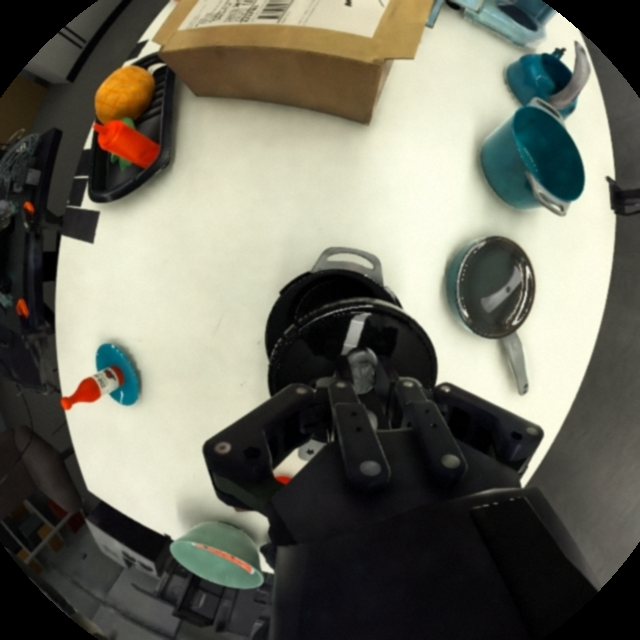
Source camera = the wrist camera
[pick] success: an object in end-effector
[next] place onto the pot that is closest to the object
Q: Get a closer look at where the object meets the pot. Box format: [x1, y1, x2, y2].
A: [200, 220, 470, 490]
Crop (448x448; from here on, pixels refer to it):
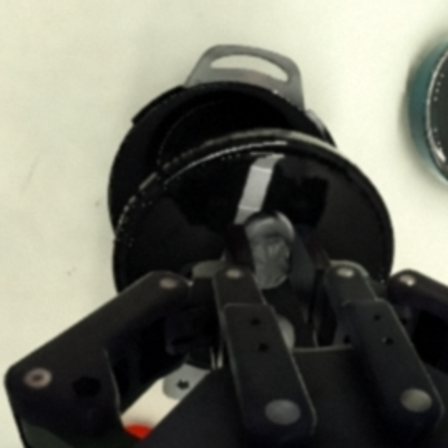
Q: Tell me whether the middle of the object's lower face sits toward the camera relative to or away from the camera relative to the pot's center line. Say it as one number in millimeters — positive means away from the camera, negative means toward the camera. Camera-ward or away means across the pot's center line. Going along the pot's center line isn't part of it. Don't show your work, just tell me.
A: 24
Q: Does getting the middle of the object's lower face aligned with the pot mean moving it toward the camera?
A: Yes
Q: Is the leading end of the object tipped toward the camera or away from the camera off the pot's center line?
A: Toward
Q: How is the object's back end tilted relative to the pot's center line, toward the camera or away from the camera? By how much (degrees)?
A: 10° away
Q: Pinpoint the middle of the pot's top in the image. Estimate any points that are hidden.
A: (225, 202)
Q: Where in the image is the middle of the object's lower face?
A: (254, 262)
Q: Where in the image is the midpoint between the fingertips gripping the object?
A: (265, 246)
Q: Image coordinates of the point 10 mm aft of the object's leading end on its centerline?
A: (257, 275)
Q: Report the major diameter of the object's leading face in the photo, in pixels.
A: 273
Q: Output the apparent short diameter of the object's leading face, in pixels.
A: 230
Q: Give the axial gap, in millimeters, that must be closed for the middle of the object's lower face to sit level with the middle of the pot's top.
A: Can't tell exactly at this size: roughly 9 to 31 mm. A closer look would help.
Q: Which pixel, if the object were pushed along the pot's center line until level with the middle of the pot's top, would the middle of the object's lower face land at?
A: (251, 246)
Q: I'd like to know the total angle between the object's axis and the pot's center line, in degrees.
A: 10
